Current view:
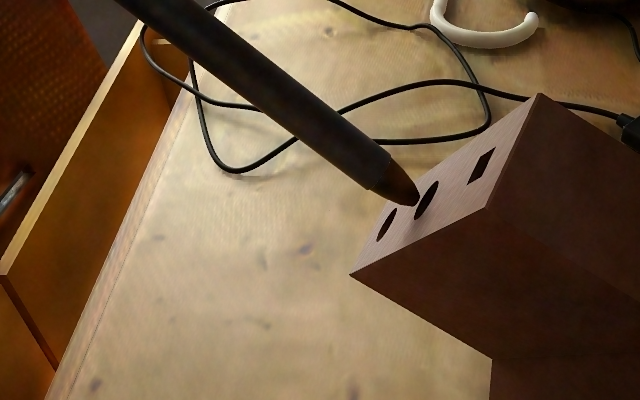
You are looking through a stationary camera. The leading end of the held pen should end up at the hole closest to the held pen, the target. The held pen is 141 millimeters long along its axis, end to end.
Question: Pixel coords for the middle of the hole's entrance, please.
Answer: (426, 200)

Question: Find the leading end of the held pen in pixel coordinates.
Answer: (416, 201)

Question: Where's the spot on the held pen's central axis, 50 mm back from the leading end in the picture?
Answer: (248, 72)

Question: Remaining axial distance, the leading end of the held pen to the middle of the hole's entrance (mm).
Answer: 1.1 mm

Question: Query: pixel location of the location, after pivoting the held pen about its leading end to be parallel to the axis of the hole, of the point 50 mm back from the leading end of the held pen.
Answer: (234, 92)

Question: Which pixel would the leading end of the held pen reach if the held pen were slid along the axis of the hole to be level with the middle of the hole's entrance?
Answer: (420, 203)

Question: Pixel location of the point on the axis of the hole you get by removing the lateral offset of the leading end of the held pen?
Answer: (422, 198)

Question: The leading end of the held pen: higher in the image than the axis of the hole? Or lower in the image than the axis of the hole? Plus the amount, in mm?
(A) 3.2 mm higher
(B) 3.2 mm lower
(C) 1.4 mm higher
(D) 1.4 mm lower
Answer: D

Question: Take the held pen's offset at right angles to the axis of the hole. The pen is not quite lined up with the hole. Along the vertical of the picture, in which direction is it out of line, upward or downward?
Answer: Downward

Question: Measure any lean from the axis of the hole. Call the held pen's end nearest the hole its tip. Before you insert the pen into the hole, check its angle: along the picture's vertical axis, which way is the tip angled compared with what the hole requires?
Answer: Down

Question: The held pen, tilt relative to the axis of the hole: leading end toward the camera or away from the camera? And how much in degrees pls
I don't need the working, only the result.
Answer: away, 12.9 deg

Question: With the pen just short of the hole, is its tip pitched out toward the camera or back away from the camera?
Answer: Back away from the camera

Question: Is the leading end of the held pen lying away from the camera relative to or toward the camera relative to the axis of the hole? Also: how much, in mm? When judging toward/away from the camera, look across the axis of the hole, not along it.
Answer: away, 3.2 mm

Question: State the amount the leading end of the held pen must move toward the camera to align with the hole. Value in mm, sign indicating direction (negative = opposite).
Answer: 3.2
